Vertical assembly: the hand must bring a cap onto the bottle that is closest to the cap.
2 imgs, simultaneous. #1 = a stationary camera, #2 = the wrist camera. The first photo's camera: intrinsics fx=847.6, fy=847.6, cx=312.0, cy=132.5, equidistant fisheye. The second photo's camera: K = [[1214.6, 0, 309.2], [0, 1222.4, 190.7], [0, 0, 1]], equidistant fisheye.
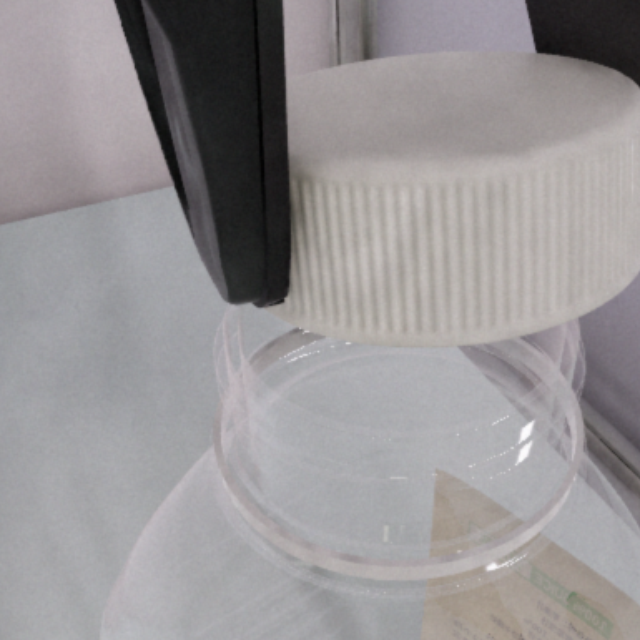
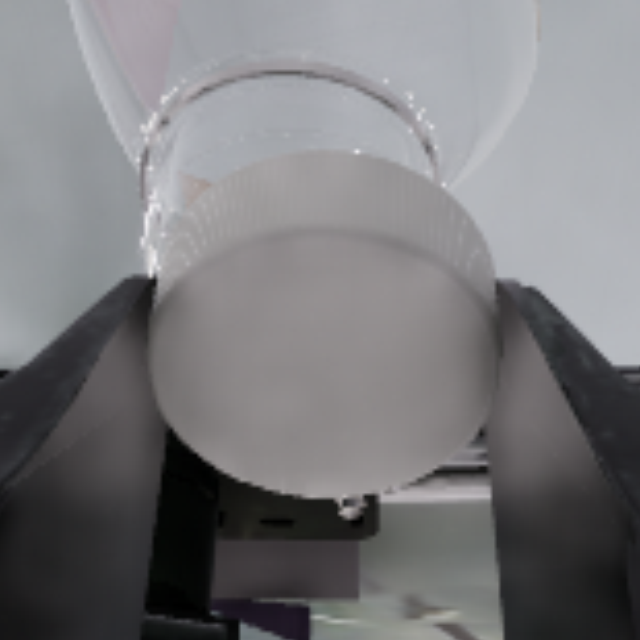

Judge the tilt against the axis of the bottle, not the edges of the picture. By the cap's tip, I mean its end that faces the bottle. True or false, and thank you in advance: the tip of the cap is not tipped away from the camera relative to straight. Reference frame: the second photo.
False
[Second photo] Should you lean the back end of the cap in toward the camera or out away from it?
away
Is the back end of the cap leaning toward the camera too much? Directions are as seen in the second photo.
Yes
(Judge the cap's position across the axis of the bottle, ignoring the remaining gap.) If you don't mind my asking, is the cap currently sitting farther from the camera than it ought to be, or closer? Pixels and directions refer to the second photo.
closer
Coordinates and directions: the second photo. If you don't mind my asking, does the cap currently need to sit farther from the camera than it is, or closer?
farther
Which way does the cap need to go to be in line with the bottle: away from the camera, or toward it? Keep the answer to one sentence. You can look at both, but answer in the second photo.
It needs to go away from the camera.
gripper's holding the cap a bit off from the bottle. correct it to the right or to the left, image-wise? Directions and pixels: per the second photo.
to the left
